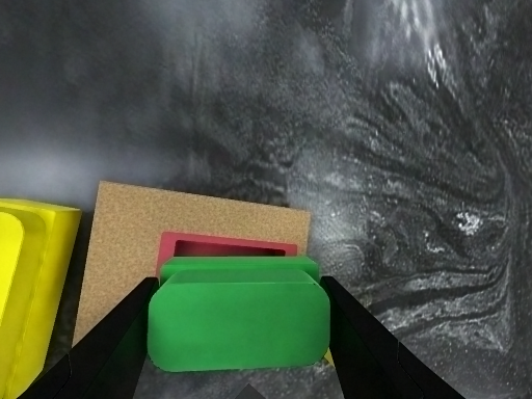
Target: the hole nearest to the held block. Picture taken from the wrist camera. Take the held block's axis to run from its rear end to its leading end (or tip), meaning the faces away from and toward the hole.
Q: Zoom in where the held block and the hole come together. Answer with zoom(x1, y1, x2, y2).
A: zoom(80, 150, 320, 390)
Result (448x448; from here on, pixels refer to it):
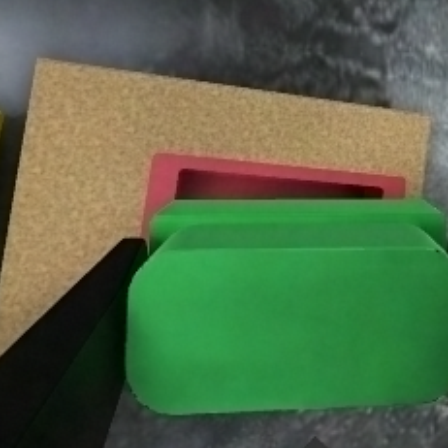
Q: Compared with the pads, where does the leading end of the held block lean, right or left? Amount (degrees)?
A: Right, 1°
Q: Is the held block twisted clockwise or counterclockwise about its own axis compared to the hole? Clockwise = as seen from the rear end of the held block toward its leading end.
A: Counterclockwise
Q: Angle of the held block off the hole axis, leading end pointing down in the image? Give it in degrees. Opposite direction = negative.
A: 1
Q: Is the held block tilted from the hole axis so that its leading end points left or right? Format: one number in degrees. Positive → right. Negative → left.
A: 12
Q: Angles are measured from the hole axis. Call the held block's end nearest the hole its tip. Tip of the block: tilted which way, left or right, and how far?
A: 12° to the right
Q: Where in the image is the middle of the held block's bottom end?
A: [300, 263]
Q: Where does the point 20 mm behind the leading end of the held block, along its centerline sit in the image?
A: [301, 291]
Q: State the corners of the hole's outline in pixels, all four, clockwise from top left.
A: [179, 168], [384, 187], [371, 288], [162, 282]
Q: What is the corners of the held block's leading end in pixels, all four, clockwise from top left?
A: [170, 199], [426, 198], [424, 324], [167, 331]
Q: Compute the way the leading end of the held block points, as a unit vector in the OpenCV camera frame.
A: [-0.10, 0.03, 0.99]
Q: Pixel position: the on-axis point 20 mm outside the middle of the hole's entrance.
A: [294, 249]
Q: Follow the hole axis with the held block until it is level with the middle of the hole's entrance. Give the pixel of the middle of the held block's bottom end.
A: [277, 231]
